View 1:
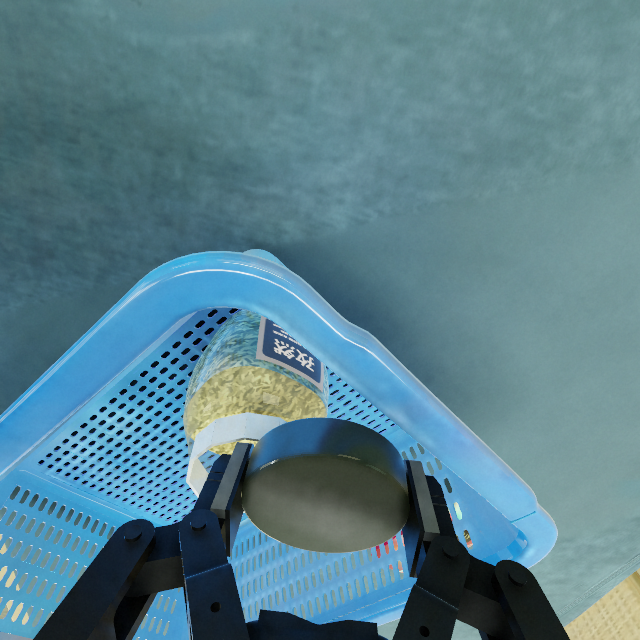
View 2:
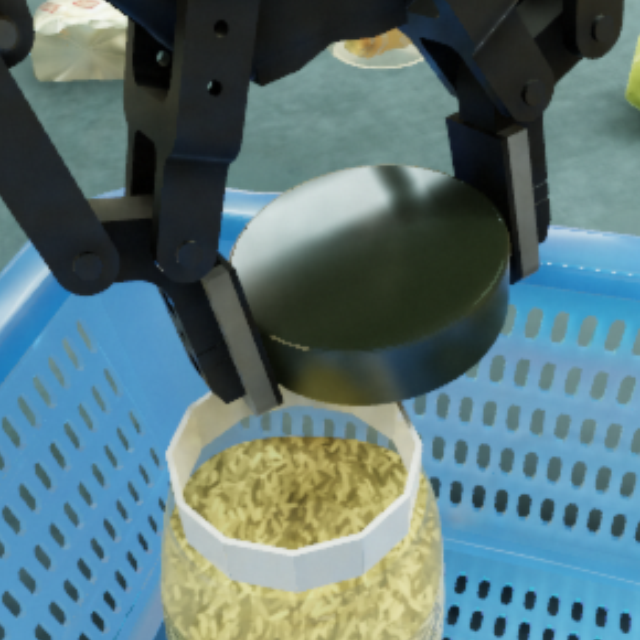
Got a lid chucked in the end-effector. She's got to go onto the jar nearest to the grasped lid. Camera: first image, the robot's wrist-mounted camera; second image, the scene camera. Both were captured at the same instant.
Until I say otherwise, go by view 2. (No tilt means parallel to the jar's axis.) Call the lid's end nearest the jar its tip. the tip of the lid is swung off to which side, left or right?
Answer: right

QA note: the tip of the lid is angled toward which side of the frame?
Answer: Right

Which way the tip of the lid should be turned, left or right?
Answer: It should be turned to the left.

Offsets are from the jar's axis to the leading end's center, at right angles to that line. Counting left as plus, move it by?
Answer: 20 mm

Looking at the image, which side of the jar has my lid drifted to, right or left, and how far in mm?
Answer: Right, 20 mm

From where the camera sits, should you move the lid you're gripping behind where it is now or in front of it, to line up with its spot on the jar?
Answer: In front

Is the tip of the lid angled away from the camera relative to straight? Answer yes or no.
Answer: yes

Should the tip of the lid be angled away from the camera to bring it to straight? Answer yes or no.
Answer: no

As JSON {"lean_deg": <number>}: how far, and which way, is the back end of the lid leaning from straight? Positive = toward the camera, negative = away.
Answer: {"lean_deg": 3}
